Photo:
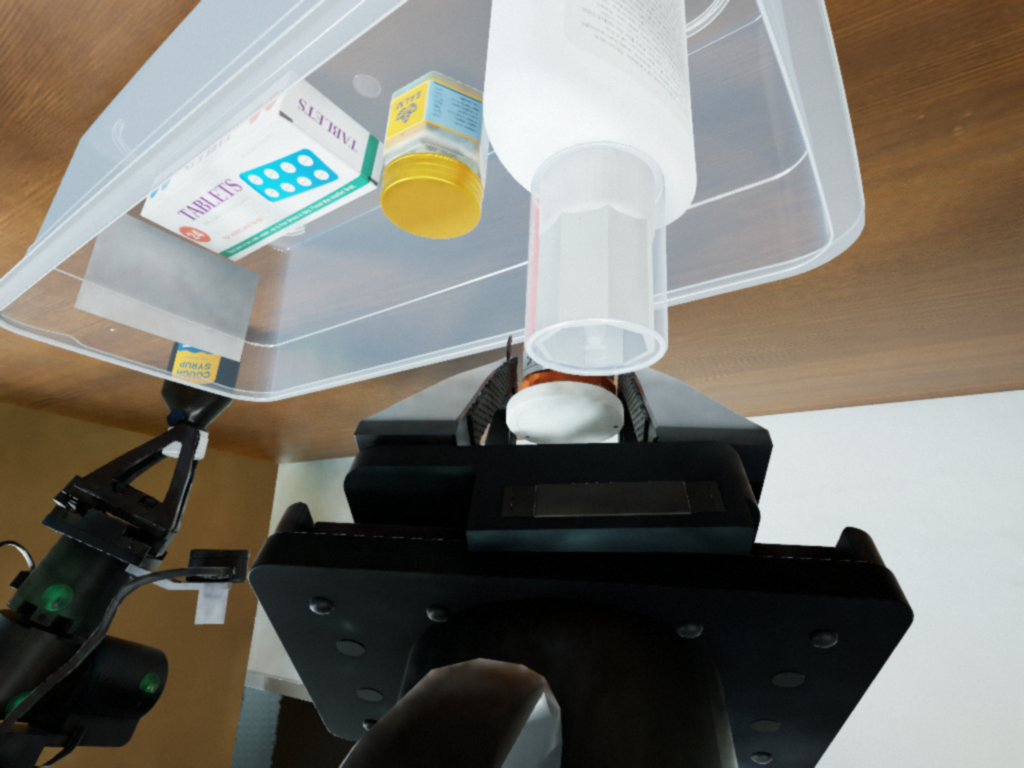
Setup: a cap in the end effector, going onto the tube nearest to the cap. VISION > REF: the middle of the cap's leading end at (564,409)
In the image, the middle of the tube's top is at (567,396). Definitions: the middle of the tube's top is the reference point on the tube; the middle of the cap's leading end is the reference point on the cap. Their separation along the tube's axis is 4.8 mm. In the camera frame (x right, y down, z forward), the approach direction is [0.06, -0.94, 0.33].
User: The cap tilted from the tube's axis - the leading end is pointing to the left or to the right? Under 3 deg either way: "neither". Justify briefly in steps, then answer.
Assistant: Leading end at (564,409)
10 mm back along its center line: (564,440)
If it were straight, that would be at (563,442)
The difference has a component of 0.7 px to the right
At about 3.5 px/mm, that's 0.7 / 3.5 = 0.2 mm
Its tail end leans asin(0.2 / 10) = 1° that way, so its leading end points to the left
Final answer: neither

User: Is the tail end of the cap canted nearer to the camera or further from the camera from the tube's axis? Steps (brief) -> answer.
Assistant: Leading end at (564,409)
10 mm back along its center line: (564,440)
If it were straight, that would be at (563,442)
The difference has a component of 1.5 px nearer to the camera
At about 0.83 px/mm, that's 1.5 / 0.83 = 1.8 mm
Its tail end leans asin(1.8 / 10) = 10° that way, so its leading end points further from the camera
Final answer: Nearer
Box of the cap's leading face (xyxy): [506, 380, 623, 433]
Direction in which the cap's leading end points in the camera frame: [0.05, -0.87, 0.49]
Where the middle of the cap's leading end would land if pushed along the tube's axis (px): (564,393)
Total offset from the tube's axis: 2.3 mm
